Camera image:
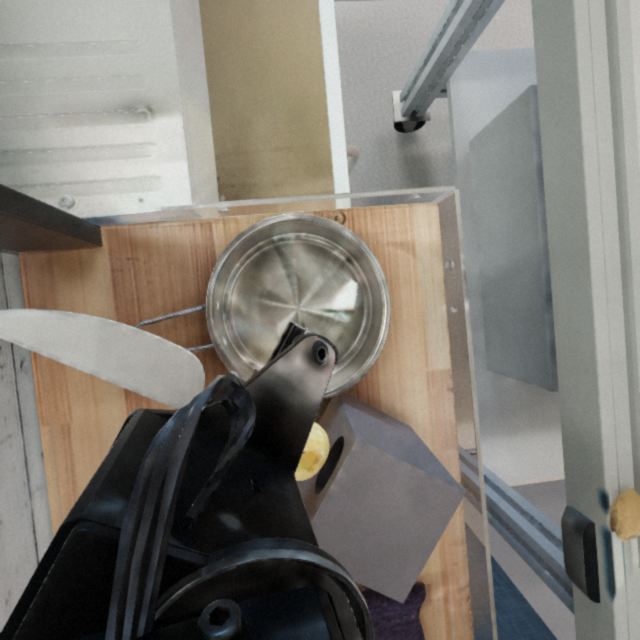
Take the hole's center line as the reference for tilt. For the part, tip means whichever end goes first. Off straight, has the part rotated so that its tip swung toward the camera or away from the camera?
Away from the camera

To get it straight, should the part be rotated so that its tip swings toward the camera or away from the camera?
Toward the camera
